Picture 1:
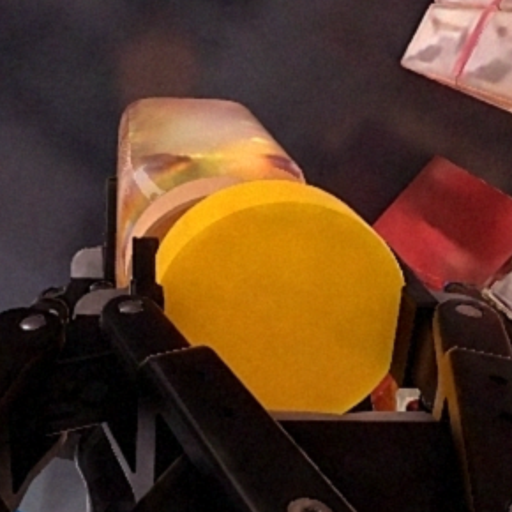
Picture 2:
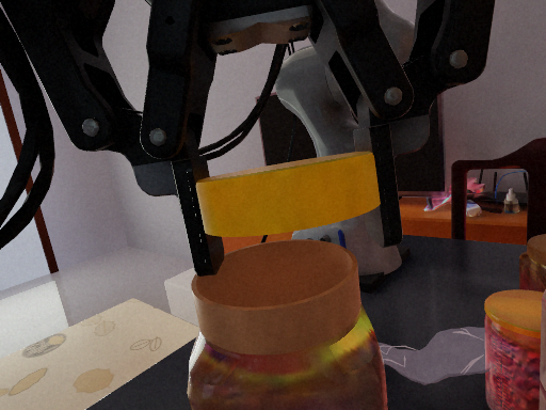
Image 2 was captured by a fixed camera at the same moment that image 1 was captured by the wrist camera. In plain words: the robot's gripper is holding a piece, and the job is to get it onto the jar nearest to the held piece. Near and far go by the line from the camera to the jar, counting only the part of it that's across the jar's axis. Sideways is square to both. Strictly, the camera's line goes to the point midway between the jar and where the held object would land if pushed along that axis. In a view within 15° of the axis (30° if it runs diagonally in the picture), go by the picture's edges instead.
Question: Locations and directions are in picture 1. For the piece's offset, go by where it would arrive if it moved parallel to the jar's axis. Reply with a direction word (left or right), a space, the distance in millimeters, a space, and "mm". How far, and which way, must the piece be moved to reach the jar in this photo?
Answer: left 9.7 mm
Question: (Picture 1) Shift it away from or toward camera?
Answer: Away
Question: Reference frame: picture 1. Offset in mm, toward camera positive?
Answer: 2.8 mm
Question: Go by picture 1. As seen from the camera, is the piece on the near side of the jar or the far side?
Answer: near
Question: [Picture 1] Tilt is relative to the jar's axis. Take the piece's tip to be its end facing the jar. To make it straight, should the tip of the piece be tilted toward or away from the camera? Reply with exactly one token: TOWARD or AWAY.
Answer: TOWARD
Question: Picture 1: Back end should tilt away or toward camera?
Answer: away
